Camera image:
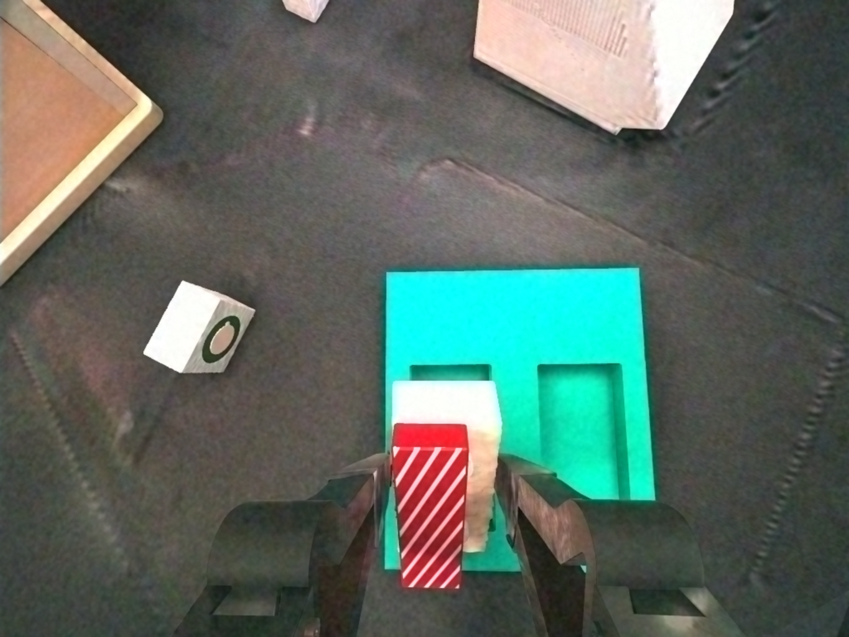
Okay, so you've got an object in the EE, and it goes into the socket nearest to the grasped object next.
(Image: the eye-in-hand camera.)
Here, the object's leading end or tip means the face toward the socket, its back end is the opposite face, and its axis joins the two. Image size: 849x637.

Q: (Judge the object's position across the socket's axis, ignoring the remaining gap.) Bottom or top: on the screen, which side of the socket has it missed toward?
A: top
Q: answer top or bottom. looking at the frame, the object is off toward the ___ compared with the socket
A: top
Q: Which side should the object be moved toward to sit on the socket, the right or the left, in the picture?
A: right
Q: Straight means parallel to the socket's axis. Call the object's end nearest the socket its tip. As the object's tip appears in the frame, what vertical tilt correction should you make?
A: Tip tilted down
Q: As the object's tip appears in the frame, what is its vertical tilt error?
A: Tip tilted up
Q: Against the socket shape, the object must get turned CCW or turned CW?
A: CCW
